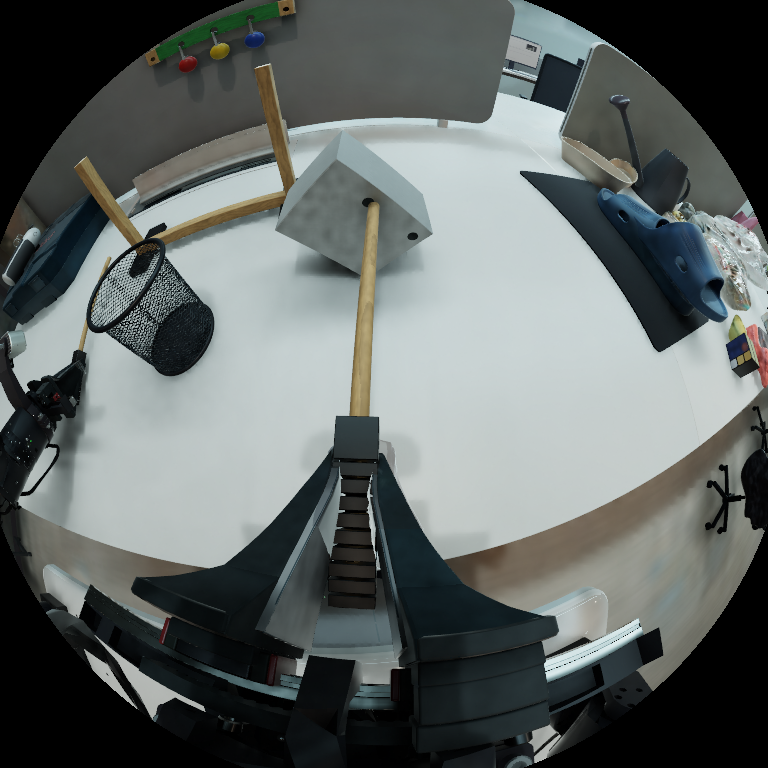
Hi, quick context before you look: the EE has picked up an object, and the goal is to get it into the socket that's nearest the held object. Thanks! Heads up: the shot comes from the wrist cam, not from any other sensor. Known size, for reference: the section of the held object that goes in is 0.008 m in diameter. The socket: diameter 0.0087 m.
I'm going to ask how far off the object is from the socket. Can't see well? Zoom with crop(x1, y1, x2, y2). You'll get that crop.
crop(310, 160, 410, 260)
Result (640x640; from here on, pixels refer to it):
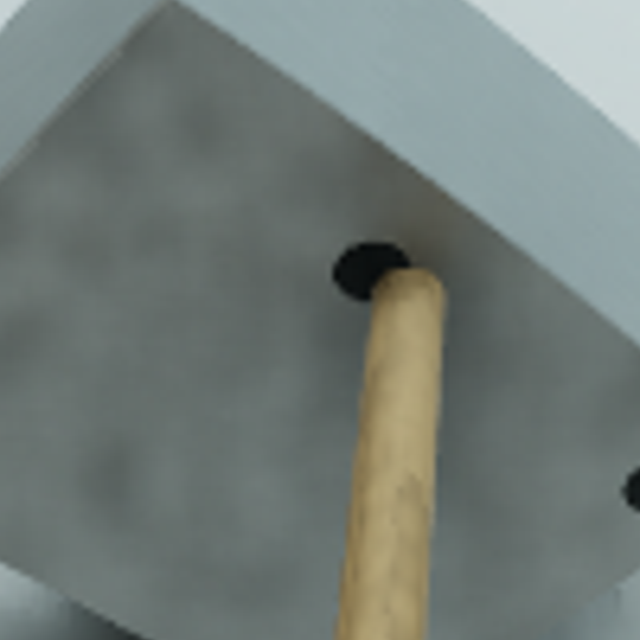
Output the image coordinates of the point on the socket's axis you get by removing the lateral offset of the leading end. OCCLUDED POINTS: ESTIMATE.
(372, 275)
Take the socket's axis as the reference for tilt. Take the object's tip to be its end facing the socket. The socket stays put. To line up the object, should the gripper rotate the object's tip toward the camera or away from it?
Rotate the tip 5° toward the camera.
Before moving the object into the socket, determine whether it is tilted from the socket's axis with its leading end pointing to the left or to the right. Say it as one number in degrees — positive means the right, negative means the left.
+4
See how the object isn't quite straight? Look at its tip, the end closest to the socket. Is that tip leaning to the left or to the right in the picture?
Right
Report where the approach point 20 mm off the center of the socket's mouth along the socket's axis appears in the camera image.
(374, 373)
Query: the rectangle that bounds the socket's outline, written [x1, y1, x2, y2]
[333, 241, 412, 302]
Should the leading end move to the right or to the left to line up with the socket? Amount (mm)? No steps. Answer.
4.0 mm left
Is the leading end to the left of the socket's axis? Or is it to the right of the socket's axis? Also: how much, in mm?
4.0 mm right
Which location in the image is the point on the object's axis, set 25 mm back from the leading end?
(399, 407)
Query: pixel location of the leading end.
(409, 292)
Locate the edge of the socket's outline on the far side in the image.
(373, 303)
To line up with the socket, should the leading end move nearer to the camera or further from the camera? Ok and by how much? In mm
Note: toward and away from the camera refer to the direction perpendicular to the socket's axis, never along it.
2.6 mm nearer
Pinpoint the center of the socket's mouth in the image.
(372, 272)
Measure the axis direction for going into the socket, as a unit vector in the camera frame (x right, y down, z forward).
[-0.05, -0.94, 0.34]
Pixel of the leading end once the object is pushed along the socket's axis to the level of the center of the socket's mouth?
(409, 289)
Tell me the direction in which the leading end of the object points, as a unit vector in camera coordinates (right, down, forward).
[0.02, -0.91, 0.41]
